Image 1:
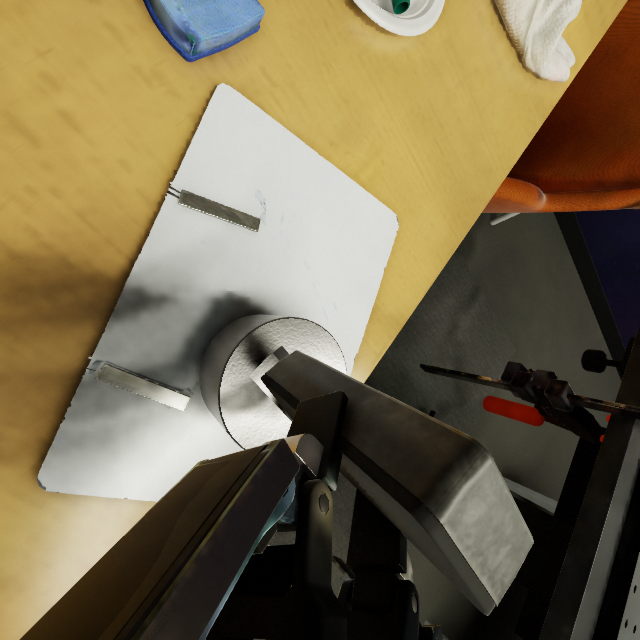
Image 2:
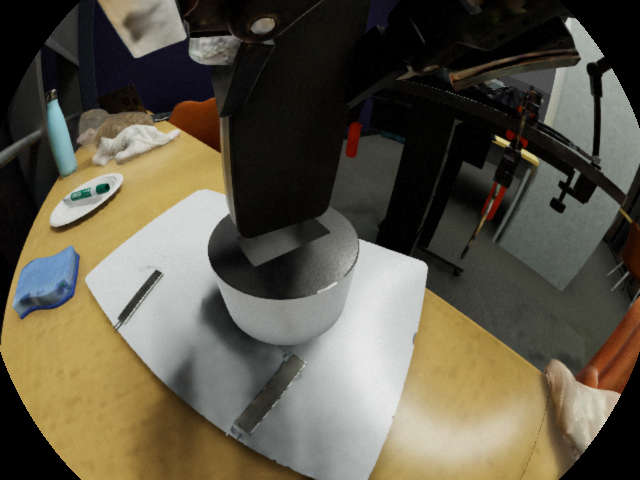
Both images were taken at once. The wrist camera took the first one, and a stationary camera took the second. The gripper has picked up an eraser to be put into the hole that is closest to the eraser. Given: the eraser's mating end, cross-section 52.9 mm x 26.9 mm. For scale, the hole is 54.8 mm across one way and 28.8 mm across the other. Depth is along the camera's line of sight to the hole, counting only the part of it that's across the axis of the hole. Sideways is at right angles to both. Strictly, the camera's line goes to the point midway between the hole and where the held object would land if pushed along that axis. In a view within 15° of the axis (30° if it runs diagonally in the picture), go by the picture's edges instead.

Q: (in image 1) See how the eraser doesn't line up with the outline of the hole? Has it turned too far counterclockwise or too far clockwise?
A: clockwise

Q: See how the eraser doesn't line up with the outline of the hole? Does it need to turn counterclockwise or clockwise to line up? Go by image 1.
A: counterclockwise

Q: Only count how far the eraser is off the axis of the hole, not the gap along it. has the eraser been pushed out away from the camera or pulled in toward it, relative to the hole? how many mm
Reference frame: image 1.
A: pulled in toward the camera, 5 mm

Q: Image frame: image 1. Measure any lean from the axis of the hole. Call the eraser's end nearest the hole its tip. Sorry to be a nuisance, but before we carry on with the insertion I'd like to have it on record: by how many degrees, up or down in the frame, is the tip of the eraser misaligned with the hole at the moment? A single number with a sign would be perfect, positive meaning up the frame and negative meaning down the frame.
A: +5°

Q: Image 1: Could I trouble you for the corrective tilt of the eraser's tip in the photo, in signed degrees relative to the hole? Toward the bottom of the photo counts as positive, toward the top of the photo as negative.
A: +5°

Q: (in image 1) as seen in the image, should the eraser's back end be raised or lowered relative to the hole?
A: it should be raised.
